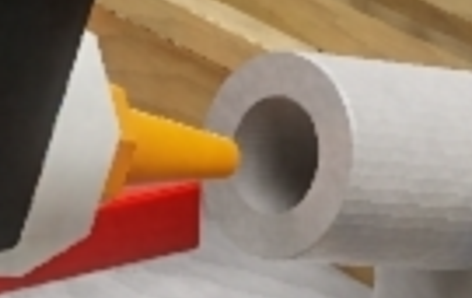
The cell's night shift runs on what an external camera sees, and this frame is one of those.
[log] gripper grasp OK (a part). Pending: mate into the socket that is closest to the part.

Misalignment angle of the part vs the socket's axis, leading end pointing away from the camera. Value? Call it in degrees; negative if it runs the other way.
-1.0
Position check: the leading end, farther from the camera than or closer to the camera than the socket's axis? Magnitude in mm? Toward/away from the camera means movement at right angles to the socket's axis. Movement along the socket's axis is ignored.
Farther, 3.3 mm
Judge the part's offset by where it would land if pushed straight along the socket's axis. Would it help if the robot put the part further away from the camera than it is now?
No
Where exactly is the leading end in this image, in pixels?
[226, 159]
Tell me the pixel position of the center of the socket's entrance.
[274, 155]
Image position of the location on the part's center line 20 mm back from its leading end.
[80, 144]
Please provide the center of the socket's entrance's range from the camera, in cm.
31.4 cm
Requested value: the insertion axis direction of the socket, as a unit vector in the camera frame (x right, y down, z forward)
[0.67, 0.06, 0.74]
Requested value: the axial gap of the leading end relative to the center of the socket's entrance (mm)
3.4 mm
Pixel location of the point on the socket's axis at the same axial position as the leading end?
[251, 153]
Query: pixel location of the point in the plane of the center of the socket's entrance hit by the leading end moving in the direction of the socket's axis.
[249, 160]
